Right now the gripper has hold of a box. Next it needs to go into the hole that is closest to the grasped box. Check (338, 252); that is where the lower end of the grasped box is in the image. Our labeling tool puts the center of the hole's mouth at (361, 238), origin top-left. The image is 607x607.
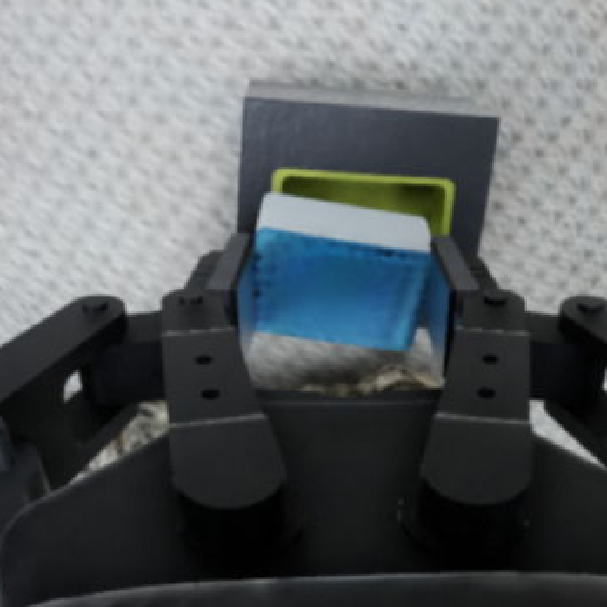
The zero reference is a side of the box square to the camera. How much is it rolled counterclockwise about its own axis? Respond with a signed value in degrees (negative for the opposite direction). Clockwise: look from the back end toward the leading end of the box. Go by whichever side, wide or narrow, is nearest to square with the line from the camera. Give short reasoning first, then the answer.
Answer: Across its leading end, its midline runs from (257, 239) to (416, 264)
Square to the camera, that would run from (257, 252) to (419, 251)
So it's rolled about 11° clockwise
Answer: -11
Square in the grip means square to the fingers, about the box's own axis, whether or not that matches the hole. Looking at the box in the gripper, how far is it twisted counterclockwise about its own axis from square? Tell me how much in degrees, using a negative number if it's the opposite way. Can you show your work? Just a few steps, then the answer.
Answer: Across its leading end, its midline runs from (257, 239) to (416, 264)
Square in the fingers, that would run from (257, 251) to (419, 252)
So it's rolled about 10° clockwise
Answer: -10
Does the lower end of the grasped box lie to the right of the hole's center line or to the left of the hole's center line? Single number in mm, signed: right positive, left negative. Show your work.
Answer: Leading end at (338, 252), hole at (361, 238)
Gap along the axis ≈ 7.4 mm
Pushed straight in, it lands at (335, 242)
Its miss has a component of 25.9 px left
Scale that way ≈ 3.48 px/mm
Offset = 25.9 / 3.48 = 7.4 mm
Answer: -7.4
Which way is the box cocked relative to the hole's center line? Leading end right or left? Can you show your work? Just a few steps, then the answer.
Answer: Leading end at (338, 252)
10 mm back along its center line: (338, 274)
If it were straight, that would be at (342, 268)
The difference has a component of 5.5 px left
At about 3.84 px/mm, that's 5.5 / 3.84 = 1.4 mm
Its back end leans asin(1.4 / 10) = 8° that way, so its leading end points right
Answer: right
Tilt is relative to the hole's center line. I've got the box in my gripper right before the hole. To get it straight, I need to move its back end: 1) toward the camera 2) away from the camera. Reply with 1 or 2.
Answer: 1
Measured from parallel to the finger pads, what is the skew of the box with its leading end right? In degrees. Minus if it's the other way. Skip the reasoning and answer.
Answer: 0
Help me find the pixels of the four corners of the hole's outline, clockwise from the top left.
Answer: (282, 175), (450, 185), (432, 294), (274, 289)
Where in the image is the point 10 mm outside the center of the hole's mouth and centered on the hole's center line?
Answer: (366, 253)
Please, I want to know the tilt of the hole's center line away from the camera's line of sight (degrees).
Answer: 24
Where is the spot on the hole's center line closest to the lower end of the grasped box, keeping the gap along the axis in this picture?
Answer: (365, 249)
